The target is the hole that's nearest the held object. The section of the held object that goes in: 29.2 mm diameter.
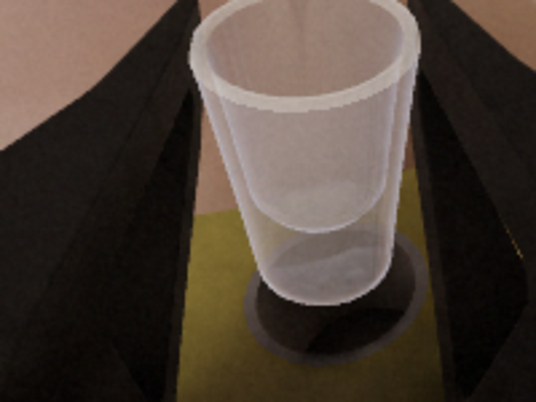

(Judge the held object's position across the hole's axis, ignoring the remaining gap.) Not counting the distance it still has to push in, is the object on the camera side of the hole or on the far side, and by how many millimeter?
On the far side, 3.6 mm.
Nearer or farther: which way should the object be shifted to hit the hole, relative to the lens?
Nearer
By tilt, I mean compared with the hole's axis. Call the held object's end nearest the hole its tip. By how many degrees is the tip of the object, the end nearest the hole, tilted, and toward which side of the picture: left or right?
11° to the left
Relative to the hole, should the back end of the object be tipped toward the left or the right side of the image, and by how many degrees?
Toward the left side, 11 degrees
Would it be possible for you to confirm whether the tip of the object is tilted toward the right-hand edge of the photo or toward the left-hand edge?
It is tilted toward the left-hand edge.
